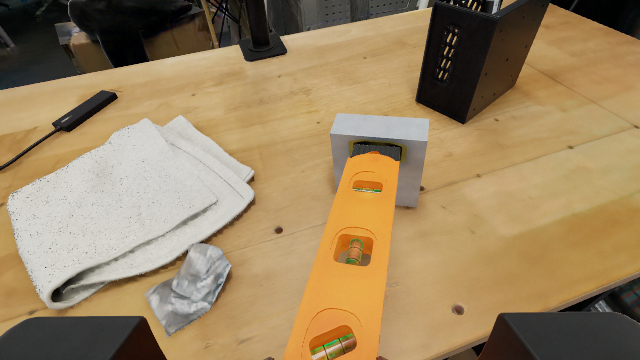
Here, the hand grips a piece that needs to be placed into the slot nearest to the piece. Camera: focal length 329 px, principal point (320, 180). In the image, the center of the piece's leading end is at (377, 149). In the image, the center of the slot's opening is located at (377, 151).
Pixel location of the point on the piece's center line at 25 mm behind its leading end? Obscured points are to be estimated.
(373, 165)
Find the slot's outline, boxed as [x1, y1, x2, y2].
[353, 141, 402, 161]
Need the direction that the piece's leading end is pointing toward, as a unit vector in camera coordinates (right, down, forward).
[0.25, -0.62, 0.75]
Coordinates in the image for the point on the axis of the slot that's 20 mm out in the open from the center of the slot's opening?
(373, 166)
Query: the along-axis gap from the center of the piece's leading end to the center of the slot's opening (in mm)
3.9
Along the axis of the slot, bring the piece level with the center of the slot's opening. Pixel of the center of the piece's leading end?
(377, 146)
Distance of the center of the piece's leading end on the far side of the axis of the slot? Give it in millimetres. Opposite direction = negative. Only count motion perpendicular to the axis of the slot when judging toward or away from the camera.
-6.0
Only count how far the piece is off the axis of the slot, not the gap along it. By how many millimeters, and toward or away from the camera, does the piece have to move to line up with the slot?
6.0 mm away from the camera.
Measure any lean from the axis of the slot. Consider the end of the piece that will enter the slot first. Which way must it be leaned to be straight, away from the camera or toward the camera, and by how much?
Toward the camera, 8°
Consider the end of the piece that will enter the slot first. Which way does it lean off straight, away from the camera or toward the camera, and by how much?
Away from the camera, 8°
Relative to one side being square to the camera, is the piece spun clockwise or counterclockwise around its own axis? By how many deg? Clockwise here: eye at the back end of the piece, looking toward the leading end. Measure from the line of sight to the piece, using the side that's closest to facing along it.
9° counterclockwise
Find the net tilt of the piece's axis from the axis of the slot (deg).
8
